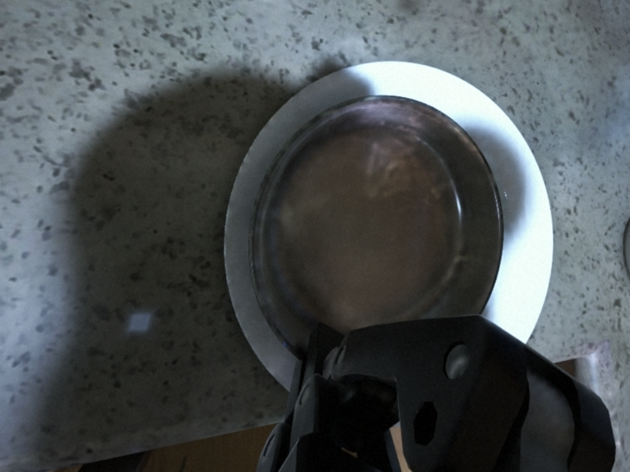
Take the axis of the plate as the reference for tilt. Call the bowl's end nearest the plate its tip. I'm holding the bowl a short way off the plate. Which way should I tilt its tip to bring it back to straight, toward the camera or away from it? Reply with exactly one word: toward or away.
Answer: away
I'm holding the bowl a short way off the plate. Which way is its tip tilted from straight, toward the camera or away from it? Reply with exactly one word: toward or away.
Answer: toward
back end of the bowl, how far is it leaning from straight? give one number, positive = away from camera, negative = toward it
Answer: +6°
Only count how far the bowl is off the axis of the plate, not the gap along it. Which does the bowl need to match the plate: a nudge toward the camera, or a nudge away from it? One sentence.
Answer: It needs a nudge away from the camera.
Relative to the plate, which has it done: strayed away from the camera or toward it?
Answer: toward
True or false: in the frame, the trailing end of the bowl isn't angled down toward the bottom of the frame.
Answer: False
